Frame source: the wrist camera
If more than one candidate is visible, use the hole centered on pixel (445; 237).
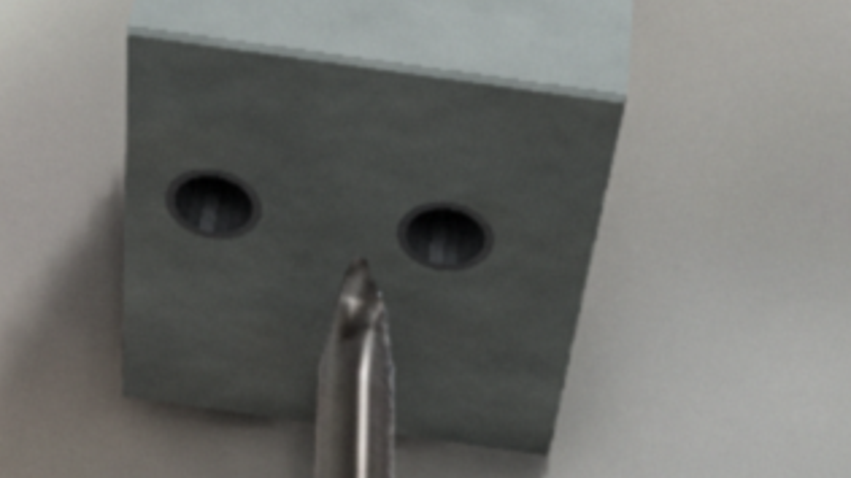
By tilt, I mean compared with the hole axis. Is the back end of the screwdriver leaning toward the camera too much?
Yes
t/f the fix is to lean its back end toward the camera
false
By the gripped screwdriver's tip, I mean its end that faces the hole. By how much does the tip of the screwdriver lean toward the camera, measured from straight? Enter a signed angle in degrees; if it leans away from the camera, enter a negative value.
-4.4°
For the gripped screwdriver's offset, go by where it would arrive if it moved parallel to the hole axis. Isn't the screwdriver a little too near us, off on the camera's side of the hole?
Yes
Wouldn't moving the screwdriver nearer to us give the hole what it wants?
No
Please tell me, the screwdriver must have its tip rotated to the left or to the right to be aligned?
To the right.
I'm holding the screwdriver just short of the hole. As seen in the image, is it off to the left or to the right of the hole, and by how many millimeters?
To the left, 6.1 mm
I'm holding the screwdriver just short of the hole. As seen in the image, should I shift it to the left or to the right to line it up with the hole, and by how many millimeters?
To the right, 6.1 mm
